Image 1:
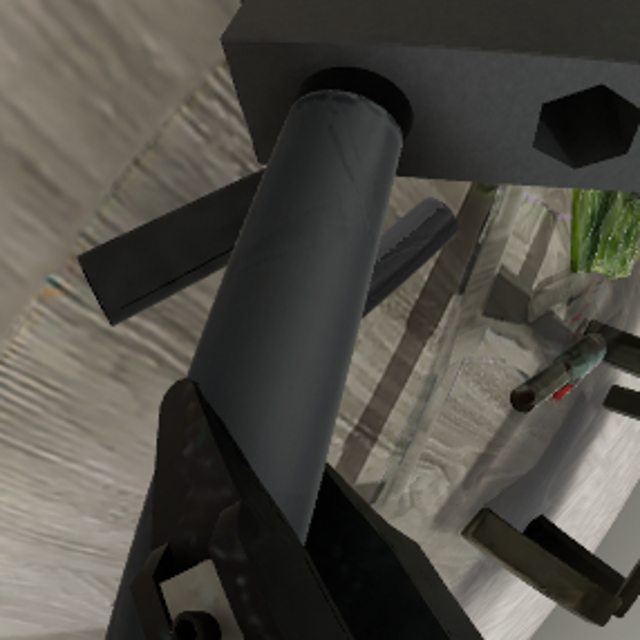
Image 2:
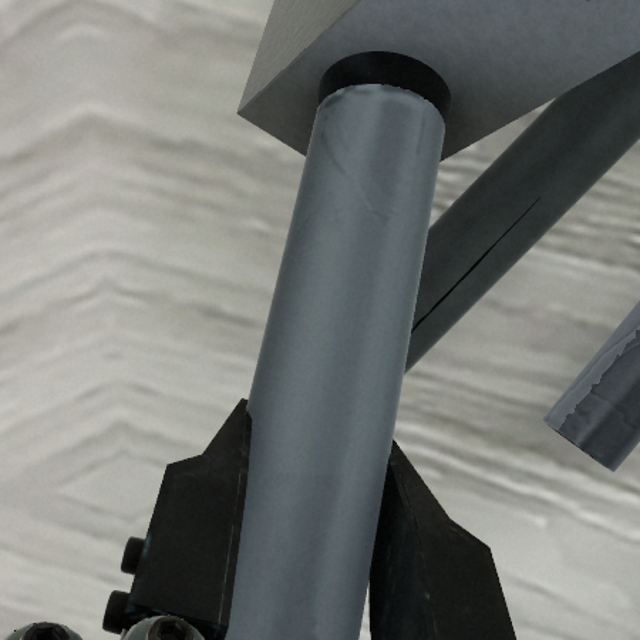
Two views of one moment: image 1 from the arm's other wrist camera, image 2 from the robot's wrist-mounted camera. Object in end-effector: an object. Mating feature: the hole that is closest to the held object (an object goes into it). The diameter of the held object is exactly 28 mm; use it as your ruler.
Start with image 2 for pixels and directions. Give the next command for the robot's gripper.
Swing the object's tail end 5.0° towards the camera, pivoting on its leading end. Move the object 1.6 mm towards the camera. Then guide it straight in.
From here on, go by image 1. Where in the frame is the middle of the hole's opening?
[353, 113]
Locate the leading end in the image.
[345, 130]
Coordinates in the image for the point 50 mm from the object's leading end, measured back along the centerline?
[282, 329]
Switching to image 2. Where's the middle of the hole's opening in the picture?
[383, 102]
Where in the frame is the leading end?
[379, 124]
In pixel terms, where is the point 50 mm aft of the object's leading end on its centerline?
[336, 335]
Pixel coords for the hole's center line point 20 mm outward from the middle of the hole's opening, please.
[366, 175]
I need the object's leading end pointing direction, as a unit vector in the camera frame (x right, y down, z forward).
[0.23, -0.92, 0.32]
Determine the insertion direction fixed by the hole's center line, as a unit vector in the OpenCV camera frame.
[0.26, -0.88, 0.40]
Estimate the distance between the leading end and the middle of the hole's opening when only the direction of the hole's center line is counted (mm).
4.8 mm
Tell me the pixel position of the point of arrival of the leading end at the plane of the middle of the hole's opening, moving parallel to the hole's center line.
[383, 107]
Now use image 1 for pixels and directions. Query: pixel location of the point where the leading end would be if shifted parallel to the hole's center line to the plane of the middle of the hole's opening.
[348, 116]
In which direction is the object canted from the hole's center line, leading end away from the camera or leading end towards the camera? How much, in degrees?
towards, 4.6°
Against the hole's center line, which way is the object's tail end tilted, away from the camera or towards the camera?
away
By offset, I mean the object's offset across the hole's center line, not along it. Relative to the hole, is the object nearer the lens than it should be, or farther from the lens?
Farther
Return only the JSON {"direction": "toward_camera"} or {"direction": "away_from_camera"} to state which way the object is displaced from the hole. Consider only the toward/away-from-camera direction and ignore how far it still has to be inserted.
{"direction": "away_from_camera"}
